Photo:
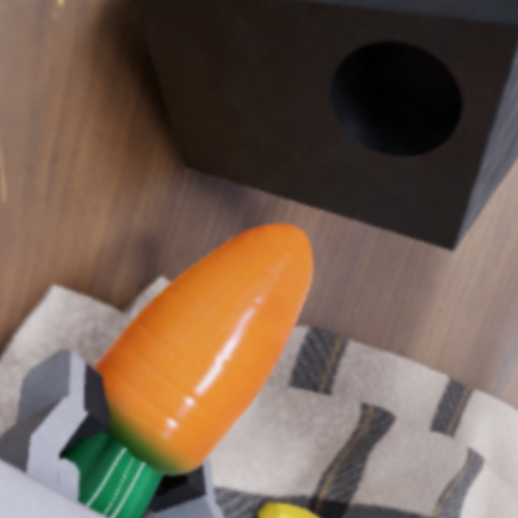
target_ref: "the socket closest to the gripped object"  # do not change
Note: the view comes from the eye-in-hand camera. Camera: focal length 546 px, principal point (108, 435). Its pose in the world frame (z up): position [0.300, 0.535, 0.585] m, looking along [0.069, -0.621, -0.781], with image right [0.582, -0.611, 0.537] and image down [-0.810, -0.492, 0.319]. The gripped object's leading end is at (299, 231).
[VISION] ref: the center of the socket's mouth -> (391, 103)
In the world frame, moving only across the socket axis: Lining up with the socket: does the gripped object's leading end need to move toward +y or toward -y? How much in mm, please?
+y, 9.8 mm

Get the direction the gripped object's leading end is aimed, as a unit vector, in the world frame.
[0.98, 0.07, 0.19]

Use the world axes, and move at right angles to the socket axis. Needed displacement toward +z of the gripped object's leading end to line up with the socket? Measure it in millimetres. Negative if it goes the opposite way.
11.2

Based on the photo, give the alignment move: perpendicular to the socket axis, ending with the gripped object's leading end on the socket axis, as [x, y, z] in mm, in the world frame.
[0.0, 9.8, 11.2]

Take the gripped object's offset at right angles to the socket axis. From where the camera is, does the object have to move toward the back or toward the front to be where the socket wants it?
front

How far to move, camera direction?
14.9 mm toward the camera.

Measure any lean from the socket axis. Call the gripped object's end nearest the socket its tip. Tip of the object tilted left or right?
Right

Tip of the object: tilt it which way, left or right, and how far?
4° to the left

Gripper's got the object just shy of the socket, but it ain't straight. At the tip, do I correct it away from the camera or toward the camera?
Away

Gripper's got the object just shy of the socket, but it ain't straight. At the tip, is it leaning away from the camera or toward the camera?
Toward

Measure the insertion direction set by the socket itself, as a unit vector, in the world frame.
[1.00, 0.00, 0.00]

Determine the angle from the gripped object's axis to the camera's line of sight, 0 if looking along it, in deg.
70°

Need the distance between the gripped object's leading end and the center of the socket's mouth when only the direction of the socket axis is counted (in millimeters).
29.7 mm

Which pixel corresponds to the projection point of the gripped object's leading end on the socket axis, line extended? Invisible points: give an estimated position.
(322, 201)

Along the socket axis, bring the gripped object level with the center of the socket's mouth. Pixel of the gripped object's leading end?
(362, 142)
